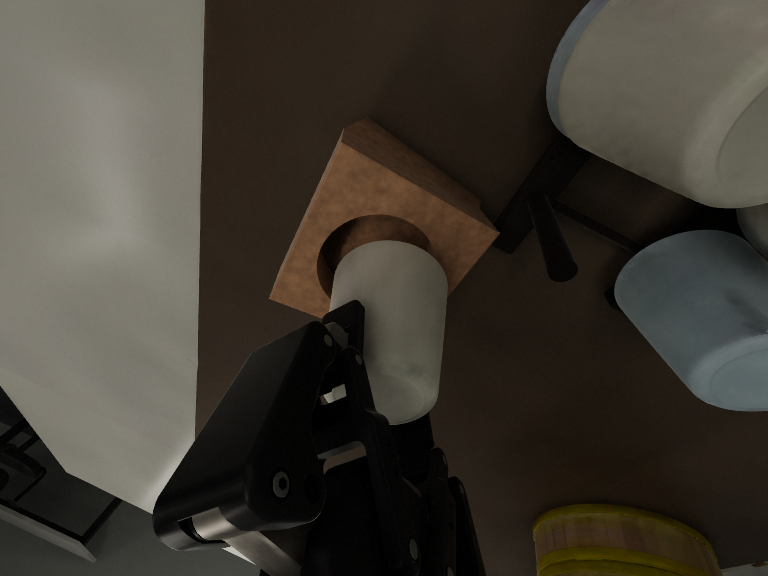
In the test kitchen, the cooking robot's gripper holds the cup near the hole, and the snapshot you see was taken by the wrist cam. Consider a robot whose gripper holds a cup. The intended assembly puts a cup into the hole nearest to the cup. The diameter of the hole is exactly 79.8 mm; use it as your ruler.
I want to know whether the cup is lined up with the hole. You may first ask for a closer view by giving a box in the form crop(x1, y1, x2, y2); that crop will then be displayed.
crop(240, 180, 500, 440)
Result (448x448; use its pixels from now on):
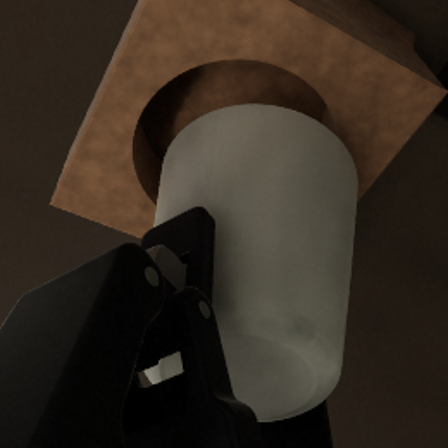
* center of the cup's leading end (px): (258, 186)
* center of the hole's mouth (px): (236, 156)
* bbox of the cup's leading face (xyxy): [161, 103, 357, 253]
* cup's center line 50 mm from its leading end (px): (247, 287)
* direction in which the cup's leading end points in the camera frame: [0.09, -0.65, 0.76]
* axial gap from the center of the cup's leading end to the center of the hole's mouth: 7 mm
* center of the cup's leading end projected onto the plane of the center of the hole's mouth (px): (257, 176)

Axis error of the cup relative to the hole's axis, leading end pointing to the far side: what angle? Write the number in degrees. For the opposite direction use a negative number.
-5

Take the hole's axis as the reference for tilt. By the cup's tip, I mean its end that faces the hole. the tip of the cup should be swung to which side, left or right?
left

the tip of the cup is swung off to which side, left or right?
right

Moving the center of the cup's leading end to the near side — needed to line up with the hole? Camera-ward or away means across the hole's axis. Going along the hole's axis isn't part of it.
yes

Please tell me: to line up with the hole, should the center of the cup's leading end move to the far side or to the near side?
near side

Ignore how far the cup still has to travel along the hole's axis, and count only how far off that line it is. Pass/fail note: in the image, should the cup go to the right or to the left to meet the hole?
To the left
